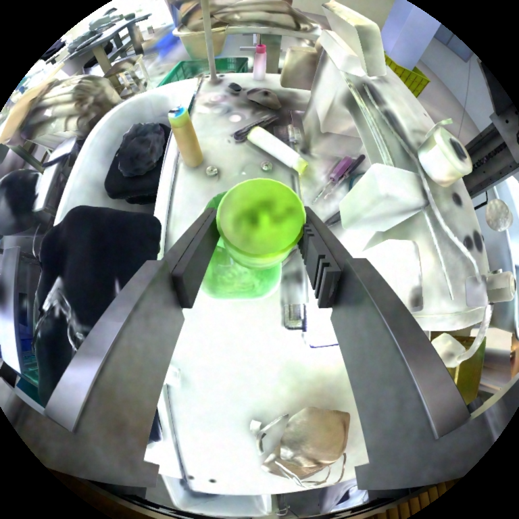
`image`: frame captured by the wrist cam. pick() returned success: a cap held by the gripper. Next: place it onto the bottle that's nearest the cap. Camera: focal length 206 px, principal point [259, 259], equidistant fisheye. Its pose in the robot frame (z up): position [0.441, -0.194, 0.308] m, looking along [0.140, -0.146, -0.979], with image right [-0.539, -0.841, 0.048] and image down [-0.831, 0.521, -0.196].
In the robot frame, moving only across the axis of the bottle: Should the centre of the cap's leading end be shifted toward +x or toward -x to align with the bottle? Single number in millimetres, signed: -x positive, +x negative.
-21
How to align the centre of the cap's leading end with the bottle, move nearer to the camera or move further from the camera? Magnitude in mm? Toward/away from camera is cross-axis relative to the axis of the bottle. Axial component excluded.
Further, 16 mm
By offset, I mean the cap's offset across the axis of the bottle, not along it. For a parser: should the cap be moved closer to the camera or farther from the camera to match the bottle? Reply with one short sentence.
It should be moved farther from the camera.
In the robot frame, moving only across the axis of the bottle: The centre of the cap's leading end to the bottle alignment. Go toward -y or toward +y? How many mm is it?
+y, 6 mm
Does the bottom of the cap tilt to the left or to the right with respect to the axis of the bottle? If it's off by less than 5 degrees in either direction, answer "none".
none
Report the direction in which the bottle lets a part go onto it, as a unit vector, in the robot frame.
[0.00, 0.00, -1.00]
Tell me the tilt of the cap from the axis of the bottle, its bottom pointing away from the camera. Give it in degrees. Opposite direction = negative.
1
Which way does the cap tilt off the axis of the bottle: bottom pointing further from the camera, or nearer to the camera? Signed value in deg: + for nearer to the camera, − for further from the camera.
-1
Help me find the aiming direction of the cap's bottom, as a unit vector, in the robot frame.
[-0.01, -0.07, -1.00]
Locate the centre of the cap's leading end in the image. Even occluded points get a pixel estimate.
[258, 235]
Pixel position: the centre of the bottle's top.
[229, 212]
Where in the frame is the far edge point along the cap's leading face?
[255, 202]
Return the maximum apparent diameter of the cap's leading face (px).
70 px
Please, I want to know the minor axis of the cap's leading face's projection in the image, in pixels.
67 px
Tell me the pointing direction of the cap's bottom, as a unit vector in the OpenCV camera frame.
[0.02, 0.17, 0.99]
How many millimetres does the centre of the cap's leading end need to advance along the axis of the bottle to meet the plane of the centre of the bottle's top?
4 mm
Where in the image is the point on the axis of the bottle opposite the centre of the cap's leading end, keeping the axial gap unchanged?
[228, 209]
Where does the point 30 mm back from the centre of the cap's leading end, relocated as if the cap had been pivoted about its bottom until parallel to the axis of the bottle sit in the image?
[261, 210]
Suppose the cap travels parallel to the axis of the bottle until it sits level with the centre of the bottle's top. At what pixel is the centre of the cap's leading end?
[258, 237]
